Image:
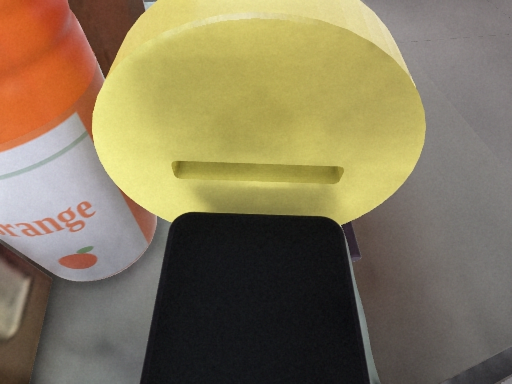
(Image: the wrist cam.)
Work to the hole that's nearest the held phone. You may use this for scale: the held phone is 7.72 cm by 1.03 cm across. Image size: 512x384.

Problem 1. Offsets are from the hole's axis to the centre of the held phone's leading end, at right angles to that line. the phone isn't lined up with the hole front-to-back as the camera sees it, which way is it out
back, away from the camera
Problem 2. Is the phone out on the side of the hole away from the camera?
Yes
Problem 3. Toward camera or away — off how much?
8.7 mm away from the camera.
